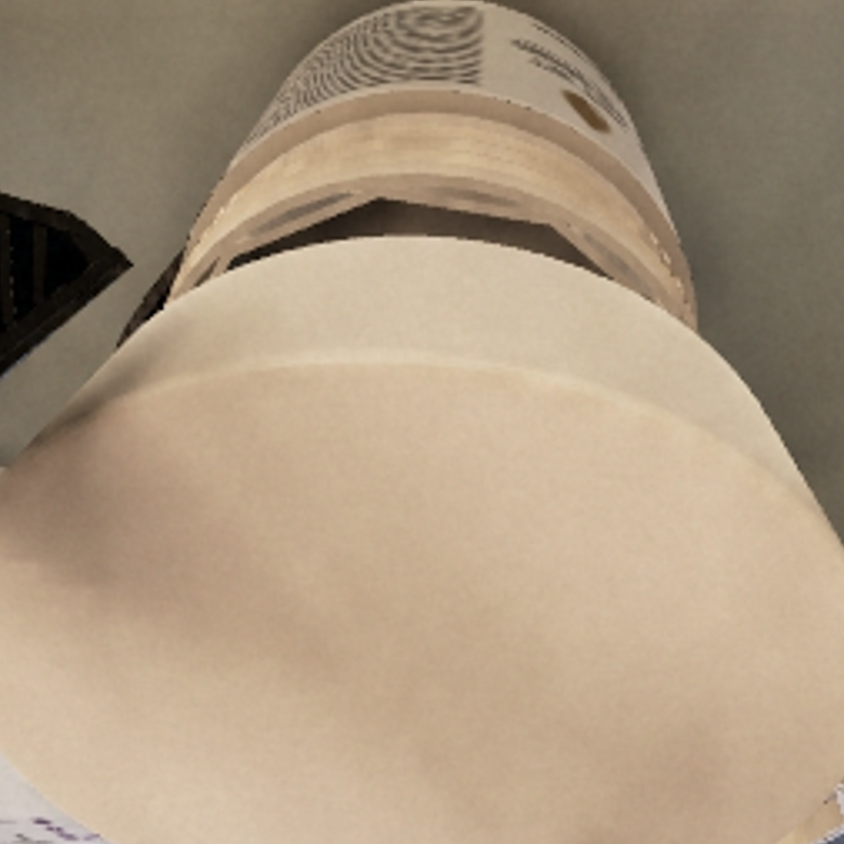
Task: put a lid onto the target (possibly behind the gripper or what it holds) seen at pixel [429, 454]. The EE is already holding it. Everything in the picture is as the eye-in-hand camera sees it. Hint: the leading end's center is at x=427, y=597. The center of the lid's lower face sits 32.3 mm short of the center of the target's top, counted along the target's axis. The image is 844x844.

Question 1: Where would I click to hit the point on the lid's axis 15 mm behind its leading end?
x=418, y=680

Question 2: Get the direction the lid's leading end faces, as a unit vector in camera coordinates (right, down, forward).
[0.04, -0.64, 0.77]

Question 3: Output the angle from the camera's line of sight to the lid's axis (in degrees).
46°

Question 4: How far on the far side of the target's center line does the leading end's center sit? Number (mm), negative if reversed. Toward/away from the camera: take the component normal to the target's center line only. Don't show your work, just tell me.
-1.2

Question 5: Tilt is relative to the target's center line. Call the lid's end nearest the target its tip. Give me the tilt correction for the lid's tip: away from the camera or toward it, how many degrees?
Toward the camera, 8°

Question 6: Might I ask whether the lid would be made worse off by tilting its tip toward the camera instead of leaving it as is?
No

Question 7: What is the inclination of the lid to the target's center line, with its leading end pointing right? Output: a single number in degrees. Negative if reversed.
1

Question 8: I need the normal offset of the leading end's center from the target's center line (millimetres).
2.0 mm

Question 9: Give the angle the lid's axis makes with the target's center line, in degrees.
8°
